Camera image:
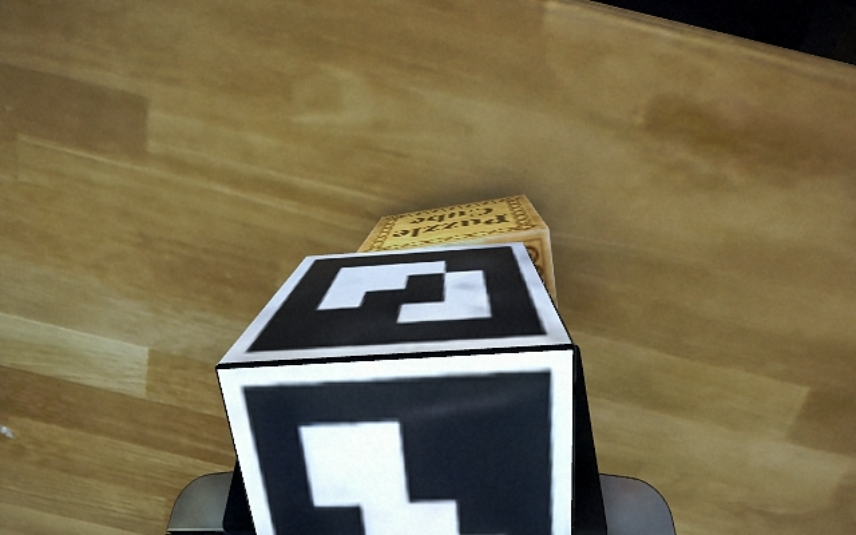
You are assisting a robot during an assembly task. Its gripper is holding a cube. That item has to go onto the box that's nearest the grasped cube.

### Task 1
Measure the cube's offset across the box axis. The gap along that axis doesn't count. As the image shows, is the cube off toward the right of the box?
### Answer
No
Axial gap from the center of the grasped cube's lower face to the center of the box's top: 18.3 mm

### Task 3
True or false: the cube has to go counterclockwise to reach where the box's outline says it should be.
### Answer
True.

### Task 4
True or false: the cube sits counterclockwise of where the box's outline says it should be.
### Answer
False.
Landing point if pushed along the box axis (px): (427, 320)
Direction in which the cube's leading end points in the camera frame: [0.03, -0.33, 0.94]

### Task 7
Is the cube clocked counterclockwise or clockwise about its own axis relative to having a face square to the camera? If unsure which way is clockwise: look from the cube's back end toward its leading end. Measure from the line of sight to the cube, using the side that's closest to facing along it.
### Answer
Counterclockwise
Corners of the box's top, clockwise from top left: (349, 257), (550, 227), (570, 408), (388, 429)

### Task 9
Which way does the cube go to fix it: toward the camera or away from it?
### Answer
Away from the camera, 3.8 mm.

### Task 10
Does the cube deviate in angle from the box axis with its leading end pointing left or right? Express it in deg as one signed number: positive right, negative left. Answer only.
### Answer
-1.8

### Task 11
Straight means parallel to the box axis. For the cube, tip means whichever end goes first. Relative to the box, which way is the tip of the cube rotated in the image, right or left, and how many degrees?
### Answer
Left, 1.8 degrees
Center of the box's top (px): (463, 335)
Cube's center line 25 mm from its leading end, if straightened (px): (414, 396)

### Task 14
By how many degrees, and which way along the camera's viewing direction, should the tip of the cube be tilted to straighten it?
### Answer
1.8° away from the camera

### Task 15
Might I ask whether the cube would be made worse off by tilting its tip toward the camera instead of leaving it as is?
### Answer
Yes
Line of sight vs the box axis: 24.5°
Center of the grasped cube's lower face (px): (422, 347)
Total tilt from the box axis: 2.6°
